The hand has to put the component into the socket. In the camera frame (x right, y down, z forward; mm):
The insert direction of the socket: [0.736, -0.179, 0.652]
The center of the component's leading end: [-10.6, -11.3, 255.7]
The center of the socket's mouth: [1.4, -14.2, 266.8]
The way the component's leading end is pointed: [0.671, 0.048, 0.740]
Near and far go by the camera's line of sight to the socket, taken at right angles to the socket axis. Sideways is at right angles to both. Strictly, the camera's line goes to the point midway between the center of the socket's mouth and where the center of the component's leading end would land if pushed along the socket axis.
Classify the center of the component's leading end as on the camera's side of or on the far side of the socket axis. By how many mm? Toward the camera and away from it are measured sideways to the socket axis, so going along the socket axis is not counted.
0 mm
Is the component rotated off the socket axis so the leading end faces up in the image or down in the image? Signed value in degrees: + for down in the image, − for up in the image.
12.3
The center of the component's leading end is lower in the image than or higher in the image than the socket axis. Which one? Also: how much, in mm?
0 mm
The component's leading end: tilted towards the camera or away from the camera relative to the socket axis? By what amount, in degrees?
away, 7.6°
